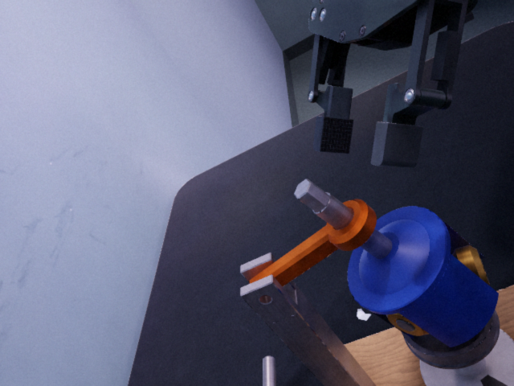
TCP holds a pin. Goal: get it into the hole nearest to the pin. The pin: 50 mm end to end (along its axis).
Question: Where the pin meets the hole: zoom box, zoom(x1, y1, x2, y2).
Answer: zoom(180, 236, 330, 386)
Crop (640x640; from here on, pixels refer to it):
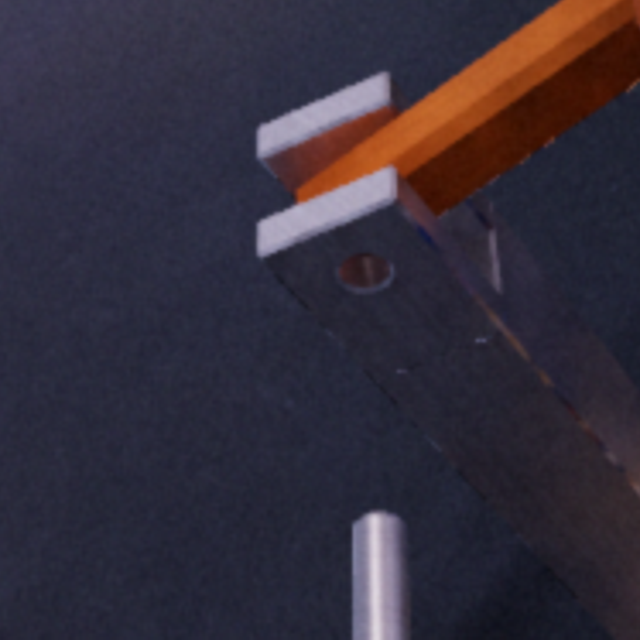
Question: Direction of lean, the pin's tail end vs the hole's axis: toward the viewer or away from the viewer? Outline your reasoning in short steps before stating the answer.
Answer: Leading end at (379, 520)
10 mm back along its center line: (381, 609)
If it were straight, that would be at (383, 604)
The difference has a component of 4.7 px away from the viewer
At about 5.18 px/mm, that's 4.7 / 5.18 = 0.9 mm
Its tail end leans asin(0.9 / 10) = 5° that way, so its leading end points toward the viewer
Final answer: Away
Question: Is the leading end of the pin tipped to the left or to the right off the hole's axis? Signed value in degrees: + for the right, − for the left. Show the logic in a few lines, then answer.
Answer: Leading end at (379, 520)
10 mm back along its center line: (381, 609)
If it were straight, that would be at (383, 604)
The difference has a component of 2.7 px to the left
At about 9.42 px/mm, that's 2.7 / 9.42 = 0.3 mm
Its tail end leans asin(0.3 / 10) = 2° that way, so its leading end points to the right
Final answer: 2
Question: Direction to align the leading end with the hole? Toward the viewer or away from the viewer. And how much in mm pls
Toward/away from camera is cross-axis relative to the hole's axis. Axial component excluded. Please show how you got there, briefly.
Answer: Leading end at (379, 520), hole at (364, 272)
Gap along the axis ≈ 35.1 mm
Pushed straight in, it lands at (368, 269)
Its miss has a component of 3.4 px toward the viewer
Scale that way ≈ 5.25 px/mm
Offset = 3.4 / 5.25 = 0.6 mm
Final answer: 0.6 mm away
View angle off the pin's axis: 62 degrees
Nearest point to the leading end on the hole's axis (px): (376, 524)
